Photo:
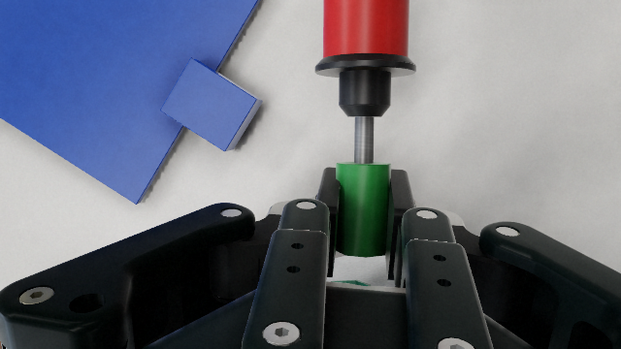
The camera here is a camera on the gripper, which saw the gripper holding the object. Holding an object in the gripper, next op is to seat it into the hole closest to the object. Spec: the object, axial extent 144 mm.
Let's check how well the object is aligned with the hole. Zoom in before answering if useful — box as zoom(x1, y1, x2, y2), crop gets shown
zoom(230, 60, 480, 310)
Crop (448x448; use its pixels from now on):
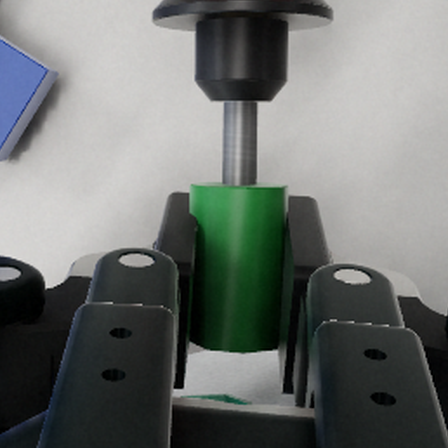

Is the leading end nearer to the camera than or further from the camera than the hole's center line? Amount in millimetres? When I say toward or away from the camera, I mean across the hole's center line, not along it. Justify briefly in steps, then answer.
Leading end at (237, 342), hole at (186, 413)
Gap along the axis ≈ 10.5 mm
Pushed straight in, it lands at (245, 399)
Its miss has a component of 5.1 px further from the camera
Scale that way ≈ 1.64 px/mm
Offset = 5.1 / 1.64 = 3.1 mm
Answer: 3.1 mm further

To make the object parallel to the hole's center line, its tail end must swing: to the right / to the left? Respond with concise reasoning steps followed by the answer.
Leading end at (237, 342)
50 mm back along its center line: (241, 56)
If it were straight, that would be at (193, 61)
The difference has a component of 47.2 px to the right
At about 5.79 px/mm, that's 47.2 / 5.79 = 8.2 mm
Its tail end leans asin(8.2 / 50) = 9° that way, so its leading end points to the left
Answer: left
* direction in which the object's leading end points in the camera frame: [-0.01, 1.00, 0.08]
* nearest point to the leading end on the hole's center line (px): (177, 355)
